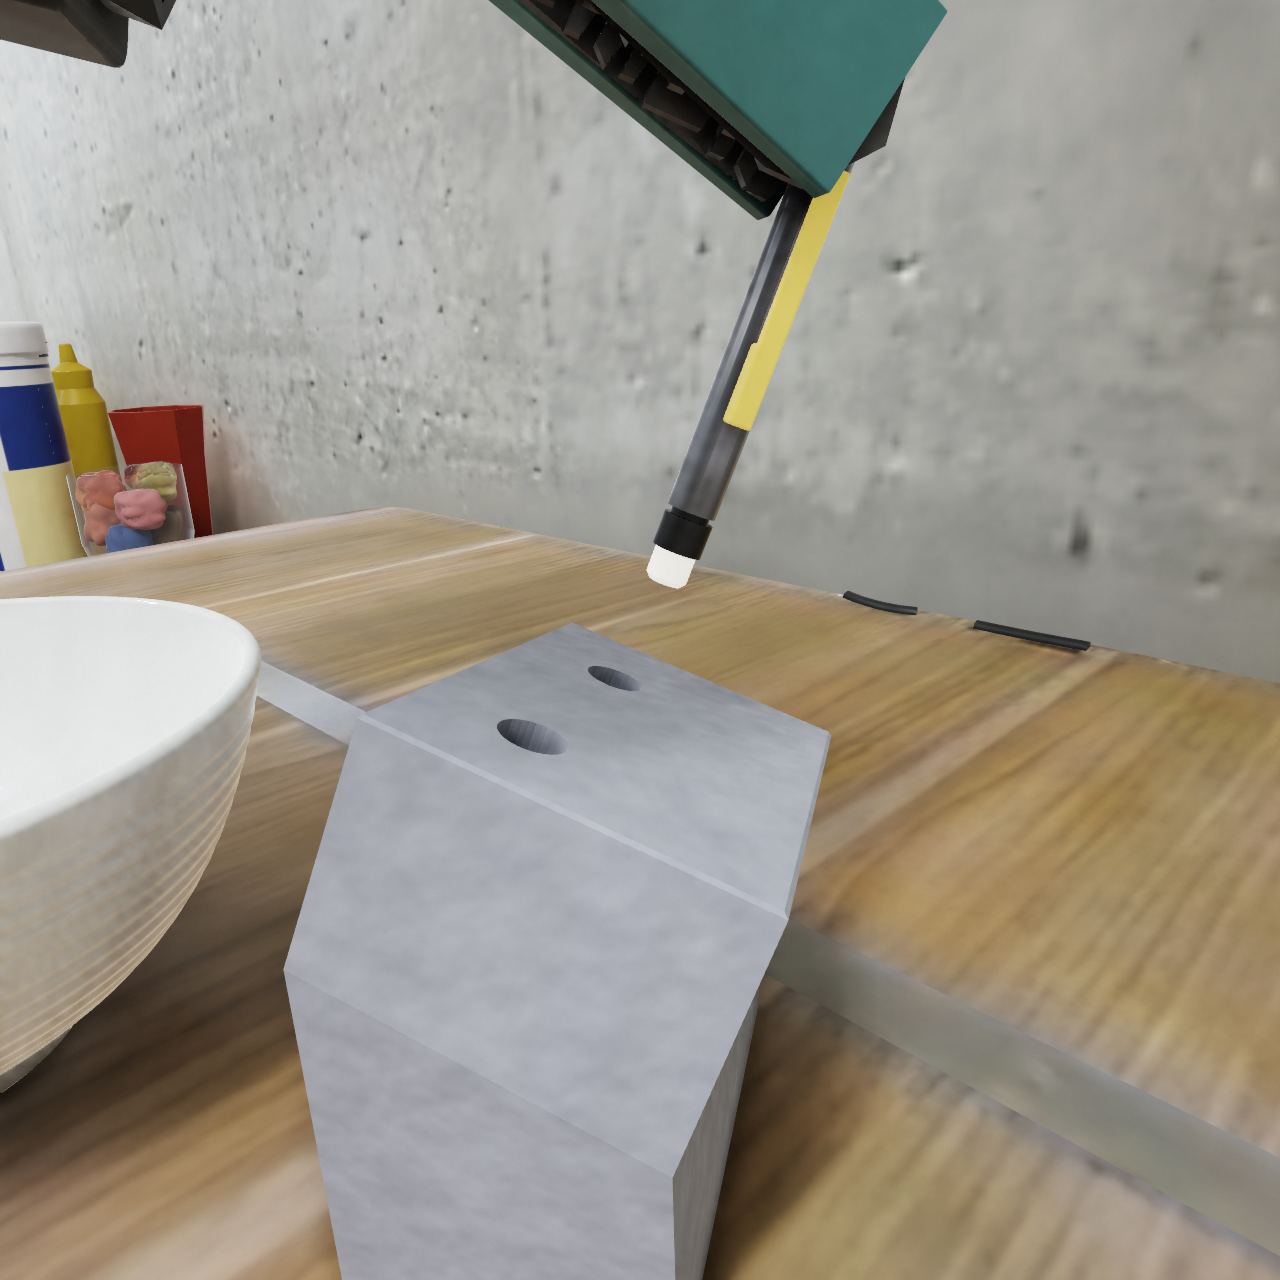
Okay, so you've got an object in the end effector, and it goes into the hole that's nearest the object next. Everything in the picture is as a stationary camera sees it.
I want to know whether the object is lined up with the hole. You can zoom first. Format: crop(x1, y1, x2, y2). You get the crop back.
crop(430, 410, 810, 790)
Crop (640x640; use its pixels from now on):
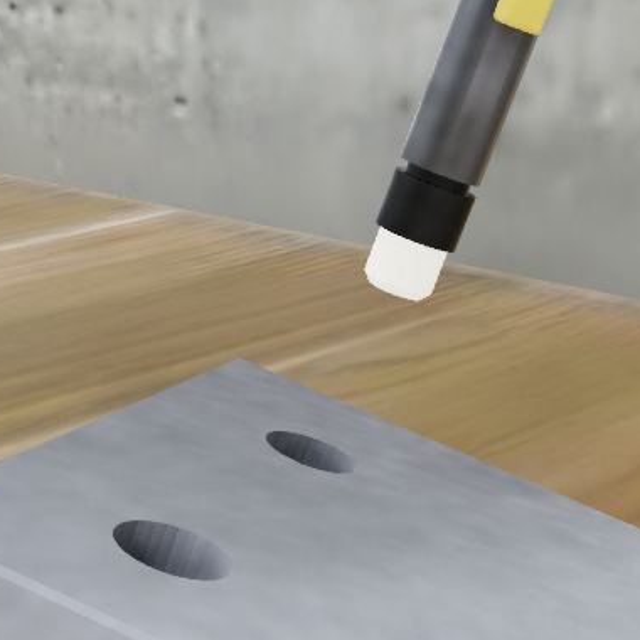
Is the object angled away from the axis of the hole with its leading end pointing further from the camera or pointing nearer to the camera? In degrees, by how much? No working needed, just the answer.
Nearer, 1°
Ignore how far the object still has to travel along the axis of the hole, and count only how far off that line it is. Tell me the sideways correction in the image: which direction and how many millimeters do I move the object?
Left, 2 mm
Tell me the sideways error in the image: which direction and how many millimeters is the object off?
Right, 2 mm
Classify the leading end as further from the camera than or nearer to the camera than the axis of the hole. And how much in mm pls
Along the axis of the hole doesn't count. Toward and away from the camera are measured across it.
Nearer, 6 mm
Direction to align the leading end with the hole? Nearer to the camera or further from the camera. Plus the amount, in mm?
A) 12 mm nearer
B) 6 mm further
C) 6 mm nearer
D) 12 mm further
B
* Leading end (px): [394, 289]
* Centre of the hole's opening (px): [311, 451]
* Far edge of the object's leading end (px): [396, 284]
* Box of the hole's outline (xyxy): [265, 431, 356, 473]
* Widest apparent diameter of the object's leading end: 71 px
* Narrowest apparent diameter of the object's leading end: 12 px
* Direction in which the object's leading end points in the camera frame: [-0.35, 0.91, 0.23]
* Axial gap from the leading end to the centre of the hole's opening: 18 mm
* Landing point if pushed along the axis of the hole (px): [325, 476]
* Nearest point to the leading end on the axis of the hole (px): [377, 271]
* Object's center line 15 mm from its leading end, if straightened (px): [455, 126]
